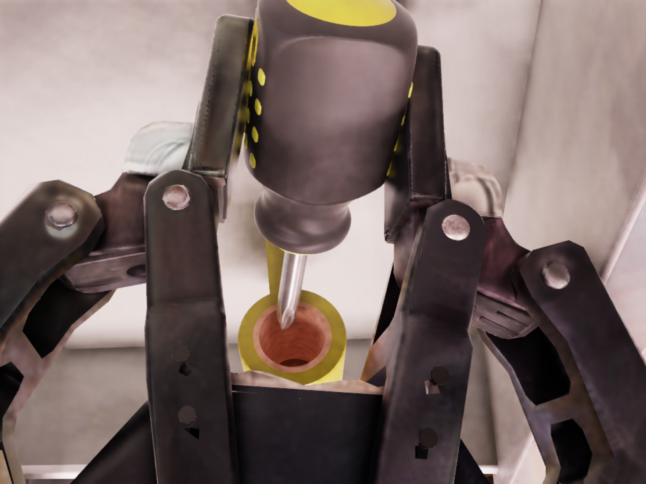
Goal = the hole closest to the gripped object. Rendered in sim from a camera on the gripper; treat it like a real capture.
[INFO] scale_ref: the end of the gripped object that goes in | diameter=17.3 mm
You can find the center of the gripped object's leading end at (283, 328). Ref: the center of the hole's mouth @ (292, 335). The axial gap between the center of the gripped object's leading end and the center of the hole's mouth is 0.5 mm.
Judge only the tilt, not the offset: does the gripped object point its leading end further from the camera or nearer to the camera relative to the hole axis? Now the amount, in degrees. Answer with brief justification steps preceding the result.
Leading end at (283, 328)
50 mm back along its center line: (306, 198)
If it were straight, that would be at (276, 231)
The difference has a component of 35.5 px further from the camera
At about 3.39 px/mm, that's 35.5 / 3.39 = 10.5 mm
Its rear end leans asin(10.5 / 50) = 12° that way, so its leading end points nearer to the camera
So: 12° nearer

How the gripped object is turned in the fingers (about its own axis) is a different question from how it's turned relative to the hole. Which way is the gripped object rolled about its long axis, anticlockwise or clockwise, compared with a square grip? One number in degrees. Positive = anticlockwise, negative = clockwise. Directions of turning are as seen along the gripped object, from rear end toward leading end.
18

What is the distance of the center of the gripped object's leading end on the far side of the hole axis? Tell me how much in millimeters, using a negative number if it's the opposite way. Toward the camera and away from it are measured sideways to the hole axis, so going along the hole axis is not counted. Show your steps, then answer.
Leading end at (283, 328), hole at (292, 335)
Gap along the axis ≈ 0.5 mm
Pushed straight in, it lands at (283, 329)
Its miss has a component of 7.0 px further from the camera
Scale that way ≈ 3.07 px/mm
Offset = 7.0 / 3.07 = 2.3 mm
So: 2.3

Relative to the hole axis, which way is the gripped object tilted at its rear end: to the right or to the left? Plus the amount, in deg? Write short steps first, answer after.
Leading end at (283, 328)
50 mm back along its center line: (306, 198)
If it were straight, that would be at (276, 231)
The difference has a component of 32.4 px to the right
At about 4.23 px/mm, that's 32.4 / 4.23 = 7.7 mm
Its rear end leans asin(7.7 / 50) = 9° that way, so its leading end points to the left
So: 9° right

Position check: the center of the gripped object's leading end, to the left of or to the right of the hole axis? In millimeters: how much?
2.4 mm left

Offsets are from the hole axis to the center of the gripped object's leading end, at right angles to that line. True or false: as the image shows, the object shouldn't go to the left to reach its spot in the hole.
True
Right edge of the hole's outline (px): (325, 333)
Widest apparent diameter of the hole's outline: 67 px
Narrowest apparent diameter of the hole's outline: 60 px
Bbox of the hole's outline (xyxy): [259, 306, 325, 366]
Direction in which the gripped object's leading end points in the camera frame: [-0.15, 0.72, 0.67]
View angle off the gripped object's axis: 39°
